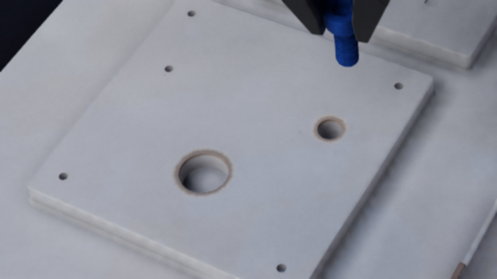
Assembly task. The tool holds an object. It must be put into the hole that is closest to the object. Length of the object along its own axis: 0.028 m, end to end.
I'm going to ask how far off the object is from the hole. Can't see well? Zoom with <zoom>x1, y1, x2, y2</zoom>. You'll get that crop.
<zoom>210, 0, 450, 240</zoom>
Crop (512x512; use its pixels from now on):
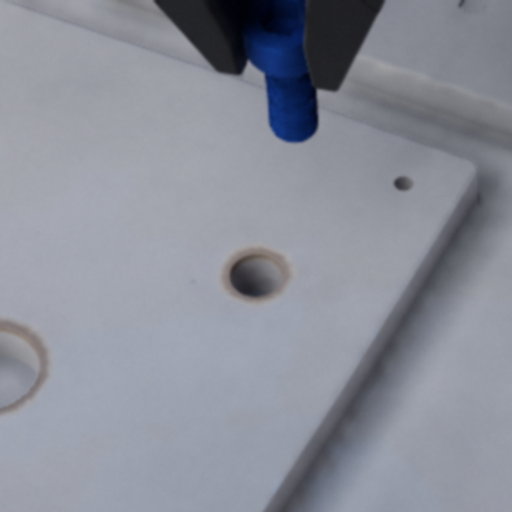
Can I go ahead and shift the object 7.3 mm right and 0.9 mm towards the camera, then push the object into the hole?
Not yet. That move goes the wrong way. Swing the object's top 3 degrees right and 6 degrees away from the camera, pivoting on its bottom. Move the object 7.3 mm left and 0.9 mm towards the camera. Then guide it straight in.
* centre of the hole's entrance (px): [256, 274]
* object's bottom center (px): [294, 123]
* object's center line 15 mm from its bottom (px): [287, 66]
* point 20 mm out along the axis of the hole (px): [252, 198]
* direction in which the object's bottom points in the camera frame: [0.13, 0.54, 0.83]
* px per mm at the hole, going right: 5.9
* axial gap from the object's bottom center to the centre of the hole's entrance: 36.8 mm
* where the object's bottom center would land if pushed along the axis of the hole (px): [299, 268]
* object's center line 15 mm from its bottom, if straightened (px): [291, 58]
